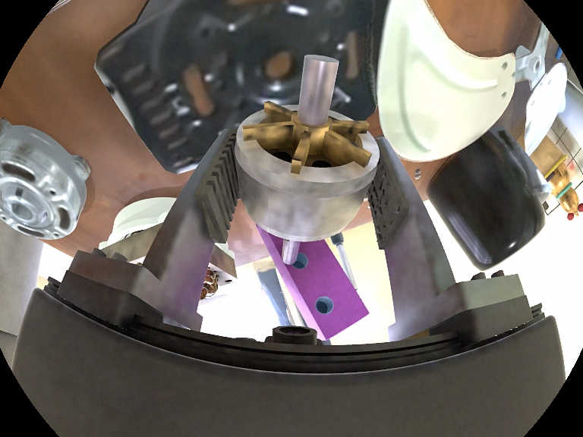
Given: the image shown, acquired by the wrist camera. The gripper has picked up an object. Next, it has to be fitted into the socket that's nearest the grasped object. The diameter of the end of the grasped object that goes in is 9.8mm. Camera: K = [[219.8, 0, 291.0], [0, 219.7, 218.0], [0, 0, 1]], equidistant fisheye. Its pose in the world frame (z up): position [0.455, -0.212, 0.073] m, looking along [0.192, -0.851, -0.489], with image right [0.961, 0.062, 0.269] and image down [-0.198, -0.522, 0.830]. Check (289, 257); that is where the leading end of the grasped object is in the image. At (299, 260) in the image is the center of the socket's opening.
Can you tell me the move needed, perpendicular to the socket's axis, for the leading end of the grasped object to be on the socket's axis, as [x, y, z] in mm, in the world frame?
[7.9, 0.0, 0.6]
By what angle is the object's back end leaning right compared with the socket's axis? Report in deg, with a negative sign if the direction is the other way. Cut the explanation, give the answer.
0
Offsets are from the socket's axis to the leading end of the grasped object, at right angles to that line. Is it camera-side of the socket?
Yes.
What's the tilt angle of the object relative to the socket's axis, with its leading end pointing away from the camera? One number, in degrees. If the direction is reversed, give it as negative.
-6
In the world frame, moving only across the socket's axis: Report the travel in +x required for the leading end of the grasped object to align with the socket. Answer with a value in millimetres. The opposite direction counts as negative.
7.9
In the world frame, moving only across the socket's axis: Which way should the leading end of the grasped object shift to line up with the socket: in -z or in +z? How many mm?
+z, 0.6 mm
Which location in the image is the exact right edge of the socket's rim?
(307, 262)
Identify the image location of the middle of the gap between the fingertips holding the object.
(304, 154)
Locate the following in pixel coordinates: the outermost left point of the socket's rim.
(291, 259)
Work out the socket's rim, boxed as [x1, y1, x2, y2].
[291, 253, 307, 268]
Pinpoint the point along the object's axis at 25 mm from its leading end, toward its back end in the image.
(292, 238)
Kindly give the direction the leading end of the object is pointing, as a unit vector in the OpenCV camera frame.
[-0.09, 0.60, 0.79]
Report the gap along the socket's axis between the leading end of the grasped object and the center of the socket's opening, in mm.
9.2 mm
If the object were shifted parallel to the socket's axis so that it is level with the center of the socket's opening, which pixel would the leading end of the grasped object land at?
(288, 262)
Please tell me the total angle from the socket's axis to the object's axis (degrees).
6 degrees
